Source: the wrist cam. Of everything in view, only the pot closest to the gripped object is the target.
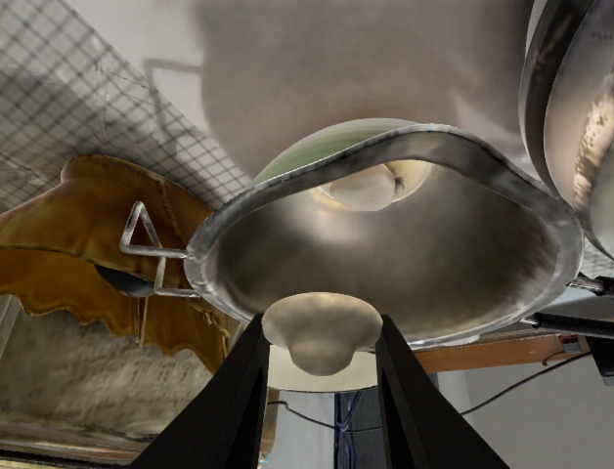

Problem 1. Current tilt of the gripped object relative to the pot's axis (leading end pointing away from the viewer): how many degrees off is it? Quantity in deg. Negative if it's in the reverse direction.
1
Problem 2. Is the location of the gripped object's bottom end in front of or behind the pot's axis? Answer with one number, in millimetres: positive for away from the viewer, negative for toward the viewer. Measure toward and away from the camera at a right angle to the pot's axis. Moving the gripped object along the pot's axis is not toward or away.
-13.1
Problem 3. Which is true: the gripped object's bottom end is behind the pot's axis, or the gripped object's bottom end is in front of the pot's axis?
in front
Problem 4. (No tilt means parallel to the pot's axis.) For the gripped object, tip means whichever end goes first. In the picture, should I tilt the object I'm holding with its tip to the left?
No
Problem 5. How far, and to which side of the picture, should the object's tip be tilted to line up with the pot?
2° to the right
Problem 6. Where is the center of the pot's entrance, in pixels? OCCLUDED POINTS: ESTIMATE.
[374, 289]
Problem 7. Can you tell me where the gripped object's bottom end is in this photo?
[321, 316]
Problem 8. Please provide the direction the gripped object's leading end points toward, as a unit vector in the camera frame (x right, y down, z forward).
[0.02, -0.80, 0.59]
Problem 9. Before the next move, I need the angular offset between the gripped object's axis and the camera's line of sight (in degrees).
66 degrees
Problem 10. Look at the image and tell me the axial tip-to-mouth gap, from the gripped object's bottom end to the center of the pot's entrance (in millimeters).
15.7 mm
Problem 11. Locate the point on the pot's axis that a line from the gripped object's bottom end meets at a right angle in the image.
[377, 332]
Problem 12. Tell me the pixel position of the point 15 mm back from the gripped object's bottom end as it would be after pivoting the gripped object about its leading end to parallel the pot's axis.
[320, 366]
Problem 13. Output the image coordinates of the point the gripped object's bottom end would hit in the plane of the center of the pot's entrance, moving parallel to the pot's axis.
[323, 271]
